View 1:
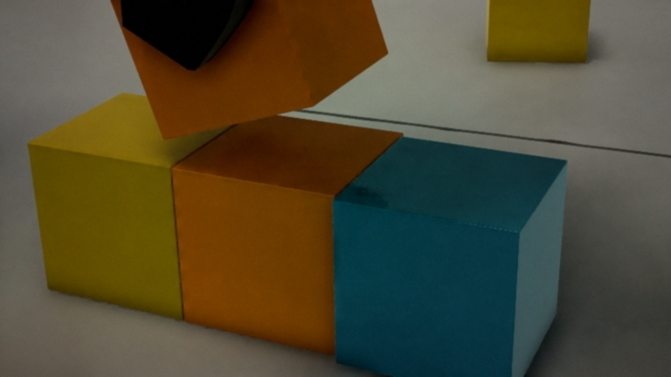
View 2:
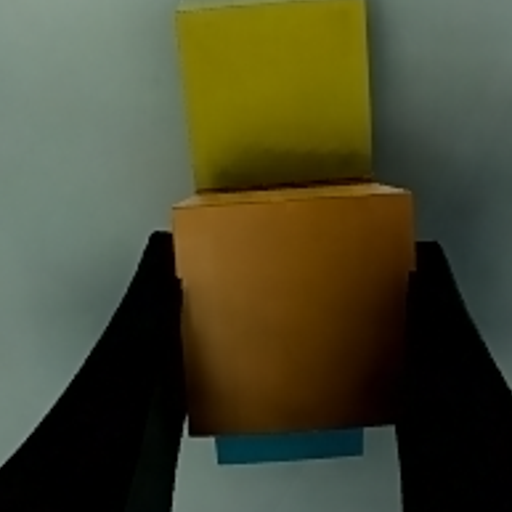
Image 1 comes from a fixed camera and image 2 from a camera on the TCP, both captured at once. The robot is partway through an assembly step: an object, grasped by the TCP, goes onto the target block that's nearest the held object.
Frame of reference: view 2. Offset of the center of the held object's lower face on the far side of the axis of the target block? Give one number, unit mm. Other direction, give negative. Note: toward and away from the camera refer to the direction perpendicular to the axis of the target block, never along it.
-2.6
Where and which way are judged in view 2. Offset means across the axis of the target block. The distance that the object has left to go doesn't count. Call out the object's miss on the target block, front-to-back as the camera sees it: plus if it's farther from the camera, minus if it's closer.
-2.6 mm
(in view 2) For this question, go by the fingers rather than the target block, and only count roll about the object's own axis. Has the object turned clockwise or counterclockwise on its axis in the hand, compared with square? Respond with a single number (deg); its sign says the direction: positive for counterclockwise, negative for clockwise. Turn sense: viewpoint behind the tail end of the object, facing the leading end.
5.4
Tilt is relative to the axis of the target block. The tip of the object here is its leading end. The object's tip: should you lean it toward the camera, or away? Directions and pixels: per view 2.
toward
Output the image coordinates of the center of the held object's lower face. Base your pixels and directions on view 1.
(279, 96)
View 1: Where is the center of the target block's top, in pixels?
(291, 149)
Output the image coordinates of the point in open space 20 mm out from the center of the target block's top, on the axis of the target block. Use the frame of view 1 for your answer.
(288, 66)
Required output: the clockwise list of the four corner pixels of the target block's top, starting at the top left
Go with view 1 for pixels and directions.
(169, 168), (255, 111), (405, 132), (335, 196)
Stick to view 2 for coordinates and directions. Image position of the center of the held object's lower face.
(290, 281)
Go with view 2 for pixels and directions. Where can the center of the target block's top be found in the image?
(289, 265)
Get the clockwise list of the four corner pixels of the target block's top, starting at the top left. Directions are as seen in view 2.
(193, 191), (373, 176), (375, 331), (212, 344)
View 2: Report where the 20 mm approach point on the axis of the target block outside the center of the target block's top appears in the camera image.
(294, 308)
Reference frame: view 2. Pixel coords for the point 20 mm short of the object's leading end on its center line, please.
(294, 298)
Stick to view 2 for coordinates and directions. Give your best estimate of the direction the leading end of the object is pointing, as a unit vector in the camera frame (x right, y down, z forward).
[0.08, -0.08, 0.99]
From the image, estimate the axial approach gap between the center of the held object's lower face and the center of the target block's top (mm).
12.8
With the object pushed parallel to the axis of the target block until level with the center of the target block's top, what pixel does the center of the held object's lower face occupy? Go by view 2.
(287, 255)
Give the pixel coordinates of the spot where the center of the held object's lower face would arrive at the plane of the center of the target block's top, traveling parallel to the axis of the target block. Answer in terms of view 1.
(281, 148)
